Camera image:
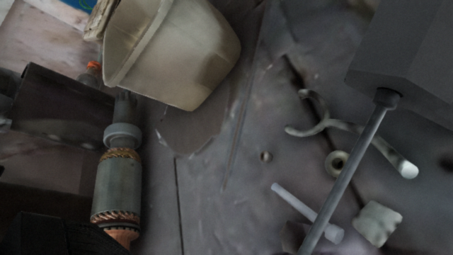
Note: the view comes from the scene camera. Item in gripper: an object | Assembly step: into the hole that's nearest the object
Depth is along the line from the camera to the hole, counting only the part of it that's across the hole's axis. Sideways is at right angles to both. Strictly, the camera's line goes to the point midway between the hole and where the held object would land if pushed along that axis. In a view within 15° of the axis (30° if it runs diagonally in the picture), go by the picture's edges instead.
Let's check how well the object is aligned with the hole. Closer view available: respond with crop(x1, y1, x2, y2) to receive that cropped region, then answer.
crop(330, 70, 430, 170)
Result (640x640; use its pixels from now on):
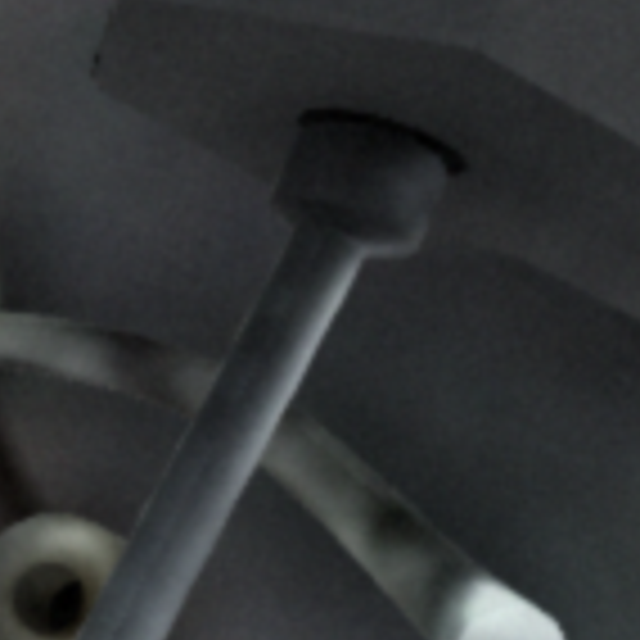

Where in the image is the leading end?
[372, 152]

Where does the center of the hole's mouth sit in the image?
[380, 142]

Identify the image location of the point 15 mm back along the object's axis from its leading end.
[244, 401]

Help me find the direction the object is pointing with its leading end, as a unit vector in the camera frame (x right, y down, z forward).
[0.48, -0.87, 0.06]

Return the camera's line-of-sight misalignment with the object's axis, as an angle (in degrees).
68

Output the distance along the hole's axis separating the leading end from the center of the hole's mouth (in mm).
1

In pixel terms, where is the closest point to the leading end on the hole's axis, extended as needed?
[373, 156]

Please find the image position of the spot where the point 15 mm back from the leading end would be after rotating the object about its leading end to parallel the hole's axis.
[247, 408]

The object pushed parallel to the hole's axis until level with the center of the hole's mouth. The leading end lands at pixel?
[379, 138]

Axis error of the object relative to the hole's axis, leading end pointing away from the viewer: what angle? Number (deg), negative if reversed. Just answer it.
+6

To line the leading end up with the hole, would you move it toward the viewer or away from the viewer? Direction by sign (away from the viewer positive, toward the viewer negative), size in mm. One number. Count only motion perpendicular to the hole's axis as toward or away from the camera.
+1

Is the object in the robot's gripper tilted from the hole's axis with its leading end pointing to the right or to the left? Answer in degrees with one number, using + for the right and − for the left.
+1

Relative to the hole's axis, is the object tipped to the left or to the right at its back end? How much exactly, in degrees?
1° left
